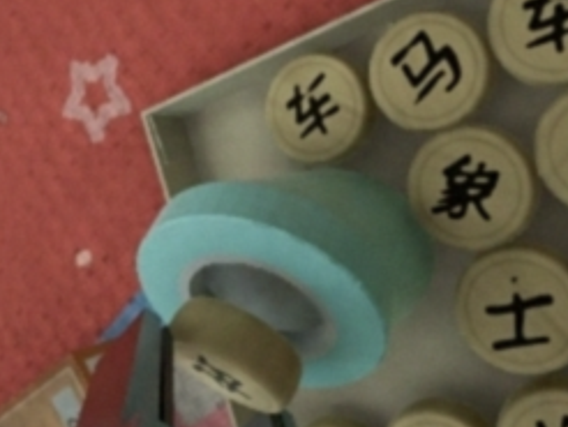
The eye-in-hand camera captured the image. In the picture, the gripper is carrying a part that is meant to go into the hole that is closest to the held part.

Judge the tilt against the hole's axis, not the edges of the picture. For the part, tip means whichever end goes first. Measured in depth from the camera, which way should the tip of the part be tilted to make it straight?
Away from the camera
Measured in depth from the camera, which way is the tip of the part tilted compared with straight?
Toward the camera
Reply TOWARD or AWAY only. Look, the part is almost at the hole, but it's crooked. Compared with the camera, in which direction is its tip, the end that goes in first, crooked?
TOWARD
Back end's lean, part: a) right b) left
b
